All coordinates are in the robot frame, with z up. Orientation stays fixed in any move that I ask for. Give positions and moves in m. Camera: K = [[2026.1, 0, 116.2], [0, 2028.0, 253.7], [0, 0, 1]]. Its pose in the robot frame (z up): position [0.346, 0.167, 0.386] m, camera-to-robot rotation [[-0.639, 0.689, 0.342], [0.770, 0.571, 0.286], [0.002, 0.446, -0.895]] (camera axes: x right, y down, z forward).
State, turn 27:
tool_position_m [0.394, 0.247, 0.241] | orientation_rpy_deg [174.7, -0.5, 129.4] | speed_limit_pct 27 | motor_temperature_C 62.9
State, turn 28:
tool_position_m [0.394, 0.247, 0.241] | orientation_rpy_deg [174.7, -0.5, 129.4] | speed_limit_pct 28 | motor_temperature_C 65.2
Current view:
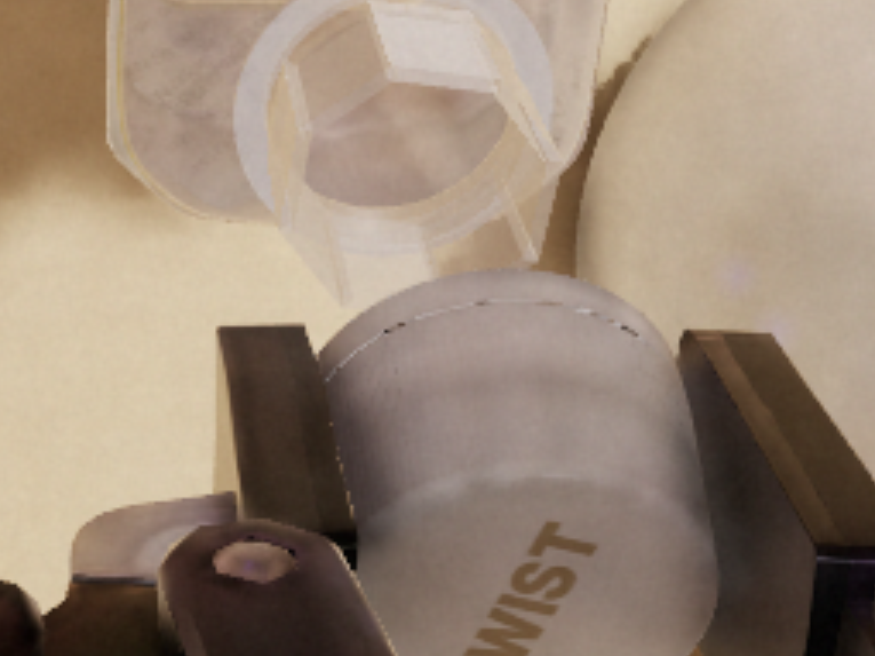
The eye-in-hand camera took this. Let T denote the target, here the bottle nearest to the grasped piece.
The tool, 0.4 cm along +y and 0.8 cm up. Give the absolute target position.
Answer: [0.394, 0.251, 0.249]

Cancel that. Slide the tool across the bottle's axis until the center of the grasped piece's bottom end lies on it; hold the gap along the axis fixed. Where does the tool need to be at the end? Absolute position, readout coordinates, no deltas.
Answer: [0.389, 0.240, 0.241]

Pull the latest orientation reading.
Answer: [174.7, -0.5, 129.4]
